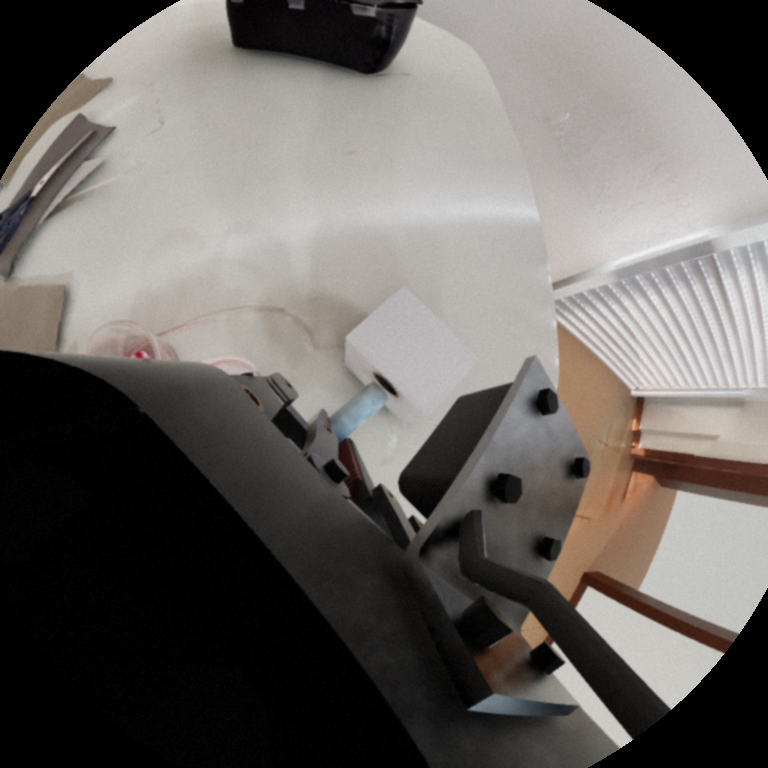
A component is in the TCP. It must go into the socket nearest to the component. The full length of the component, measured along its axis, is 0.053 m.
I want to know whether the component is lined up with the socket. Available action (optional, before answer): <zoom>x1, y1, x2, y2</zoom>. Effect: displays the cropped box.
<zoom>310, 350, 420, 460</zoom>
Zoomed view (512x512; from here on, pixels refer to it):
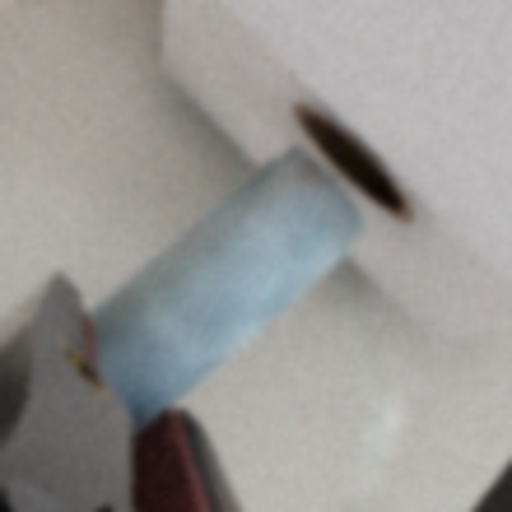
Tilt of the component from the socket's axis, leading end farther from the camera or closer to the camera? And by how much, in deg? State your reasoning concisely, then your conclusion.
If it were straight, the component would be seen about 79° from end-on
It's seen about 82° from end-on
Its rear end leans 82 - 79 = 3° farther from the camera, so its leading end points closer to the camera
So: Closer, 3°
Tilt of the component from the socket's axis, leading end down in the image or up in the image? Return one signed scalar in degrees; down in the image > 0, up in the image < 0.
+4
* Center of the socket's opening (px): (353, 163)
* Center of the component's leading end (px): (333, 184)
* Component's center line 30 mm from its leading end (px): (156, 337)
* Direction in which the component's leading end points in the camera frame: [0.75, -0.65, 0.15]
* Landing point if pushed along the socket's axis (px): (347, 170)
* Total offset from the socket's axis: 5.9 mm
